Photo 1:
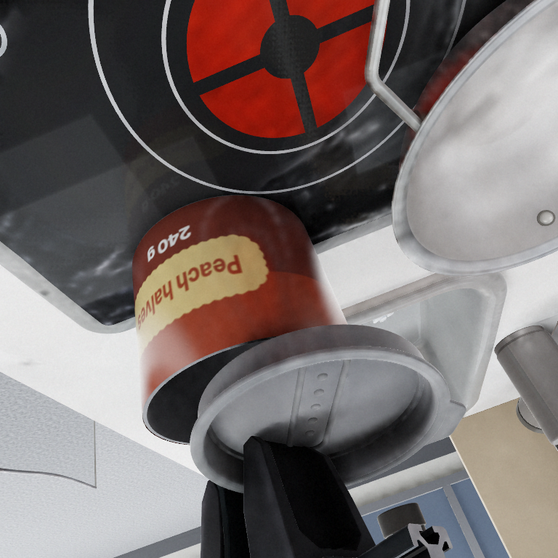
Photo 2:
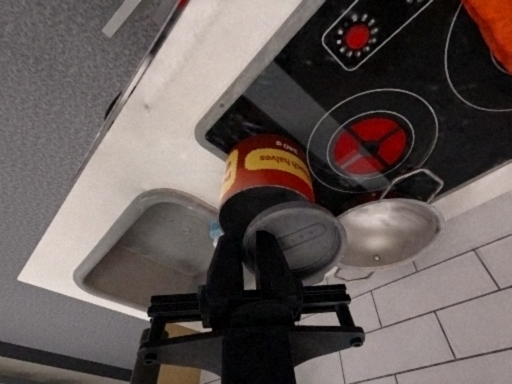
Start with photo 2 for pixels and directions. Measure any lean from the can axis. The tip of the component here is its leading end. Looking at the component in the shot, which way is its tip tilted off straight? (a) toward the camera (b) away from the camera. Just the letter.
b
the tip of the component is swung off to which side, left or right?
left
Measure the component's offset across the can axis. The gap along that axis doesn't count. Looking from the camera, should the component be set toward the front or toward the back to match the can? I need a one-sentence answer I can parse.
It should be set toward the front.
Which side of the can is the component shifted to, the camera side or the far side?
The far side, 8 mm.
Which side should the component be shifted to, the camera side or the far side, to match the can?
The camera side, 8 mm.
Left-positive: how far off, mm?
-15 mm
